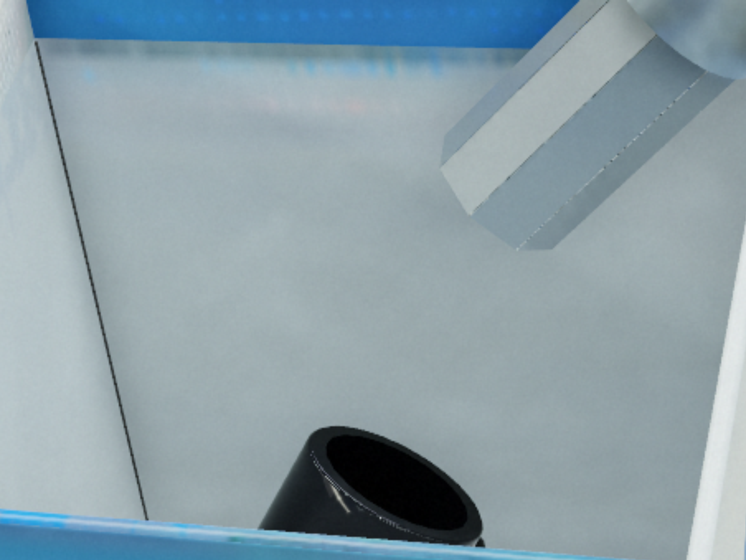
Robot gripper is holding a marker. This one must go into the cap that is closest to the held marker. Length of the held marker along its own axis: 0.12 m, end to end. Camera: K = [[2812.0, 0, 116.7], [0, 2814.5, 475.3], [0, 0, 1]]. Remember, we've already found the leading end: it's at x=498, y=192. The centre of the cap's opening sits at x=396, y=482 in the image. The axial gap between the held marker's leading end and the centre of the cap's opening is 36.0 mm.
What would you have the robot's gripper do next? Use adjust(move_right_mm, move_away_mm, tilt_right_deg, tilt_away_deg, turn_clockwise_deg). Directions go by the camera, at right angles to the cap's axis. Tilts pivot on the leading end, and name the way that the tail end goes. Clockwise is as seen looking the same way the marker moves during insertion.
adjust(6.1, 4.4, -15, 12, 0)
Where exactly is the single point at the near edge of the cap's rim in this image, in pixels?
x=381, y=509
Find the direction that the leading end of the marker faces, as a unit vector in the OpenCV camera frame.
[-0.57, 0.56, 0.60]
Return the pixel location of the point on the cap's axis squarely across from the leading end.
x=555, y=210
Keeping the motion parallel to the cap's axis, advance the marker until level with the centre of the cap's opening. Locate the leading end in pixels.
x=341, y=467
